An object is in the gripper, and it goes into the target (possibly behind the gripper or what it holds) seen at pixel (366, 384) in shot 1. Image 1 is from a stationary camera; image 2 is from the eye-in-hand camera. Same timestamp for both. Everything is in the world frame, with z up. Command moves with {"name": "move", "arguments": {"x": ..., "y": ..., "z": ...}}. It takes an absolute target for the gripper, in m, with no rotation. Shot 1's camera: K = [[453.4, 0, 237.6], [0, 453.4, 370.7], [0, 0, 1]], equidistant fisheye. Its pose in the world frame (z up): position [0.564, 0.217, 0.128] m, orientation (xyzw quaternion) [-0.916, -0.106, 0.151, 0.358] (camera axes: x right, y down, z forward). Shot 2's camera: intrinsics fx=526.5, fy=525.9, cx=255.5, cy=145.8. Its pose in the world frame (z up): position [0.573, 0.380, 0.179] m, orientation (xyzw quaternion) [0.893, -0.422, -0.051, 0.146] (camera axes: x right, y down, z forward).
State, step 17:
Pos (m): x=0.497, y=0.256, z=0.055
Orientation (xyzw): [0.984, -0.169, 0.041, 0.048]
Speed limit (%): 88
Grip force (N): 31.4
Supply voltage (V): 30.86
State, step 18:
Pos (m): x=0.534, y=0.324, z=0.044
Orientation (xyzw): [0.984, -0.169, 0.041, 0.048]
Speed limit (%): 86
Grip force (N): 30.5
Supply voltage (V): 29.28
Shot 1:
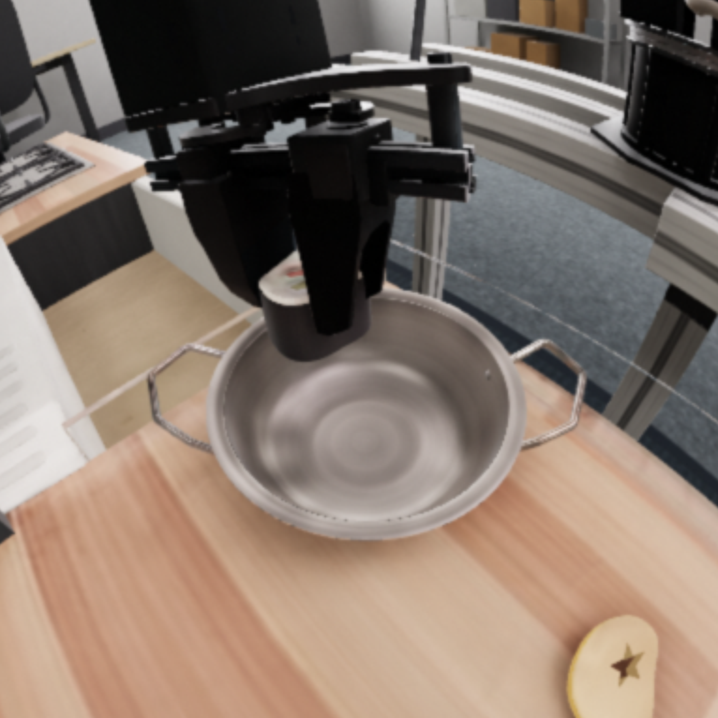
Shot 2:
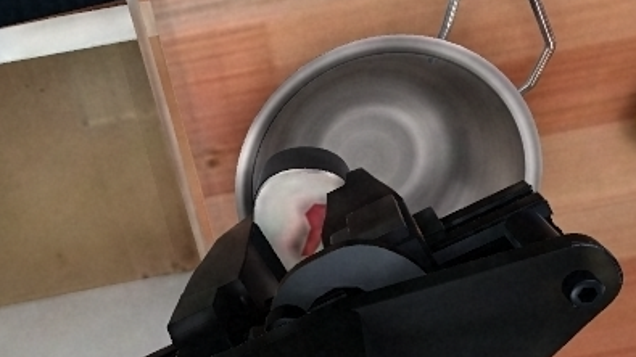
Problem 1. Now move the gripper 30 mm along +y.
{"name": "move", "arguments": {"x": 0.534, "y": 0.354, "z": 0.044}}

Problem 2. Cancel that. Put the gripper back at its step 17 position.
{"name": "move", "arguments": {"x": 0.497, "y": 0.256, "z": 0.055}}
